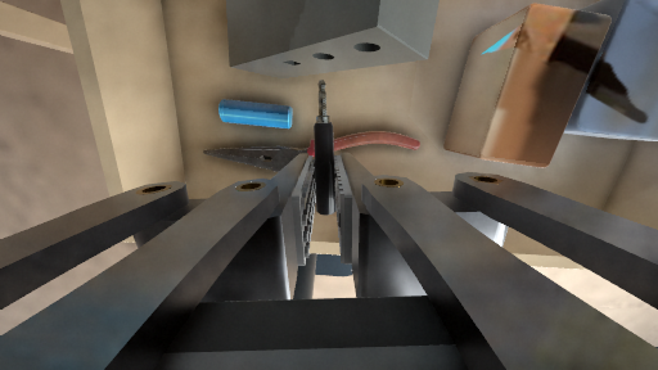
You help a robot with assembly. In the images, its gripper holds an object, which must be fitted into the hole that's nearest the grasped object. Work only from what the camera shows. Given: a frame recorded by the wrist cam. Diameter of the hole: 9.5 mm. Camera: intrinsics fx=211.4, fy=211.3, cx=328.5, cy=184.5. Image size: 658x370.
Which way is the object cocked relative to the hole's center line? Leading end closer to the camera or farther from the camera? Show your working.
Leading end at (321, 79)
50 mm back along its center line: (325, 190)
If it were straight, that would be at (314, 193)
The difference has a component of 2.5 px farther from the camera
At about 0.66 px/mm, that's 2.5 / 0.66 = 3.8 mm
Its tail end leans asin(3.8 / 50) = 4° that way, so its leading end points closer to the camera
Final answer: Closer

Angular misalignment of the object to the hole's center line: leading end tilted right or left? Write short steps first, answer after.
Leading end at (321, 79)
50 mm back along its center line: (325, 190)
If it were straight, that would be at (314, 193)
The difference has a component of 11.1 px right
At about 2.03 px/mm, that's 11.1 / 2.03 = 5.5 mm
Its tail end leans asin(5.5 / 50) = 6° that way, so its leading end points left
Final answer: Left

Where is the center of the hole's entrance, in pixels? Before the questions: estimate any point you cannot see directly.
(323, 56)

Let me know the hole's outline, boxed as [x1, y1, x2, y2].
[312, 53, 334, 59]

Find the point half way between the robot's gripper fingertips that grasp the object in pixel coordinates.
(325, 177)

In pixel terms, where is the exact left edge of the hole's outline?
(312, 55)

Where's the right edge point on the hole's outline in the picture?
(334, 57)

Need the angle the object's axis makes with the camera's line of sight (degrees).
85

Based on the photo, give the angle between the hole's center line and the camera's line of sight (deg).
76

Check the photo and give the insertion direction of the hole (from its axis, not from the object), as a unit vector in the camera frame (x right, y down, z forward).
[0.08, -0.95, -0.29]

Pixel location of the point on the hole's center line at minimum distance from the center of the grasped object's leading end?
(321, 82)

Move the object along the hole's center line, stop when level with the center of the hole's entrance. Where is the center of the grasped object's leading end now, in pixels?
(323, 52)

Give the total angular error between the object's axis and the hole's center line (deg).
8
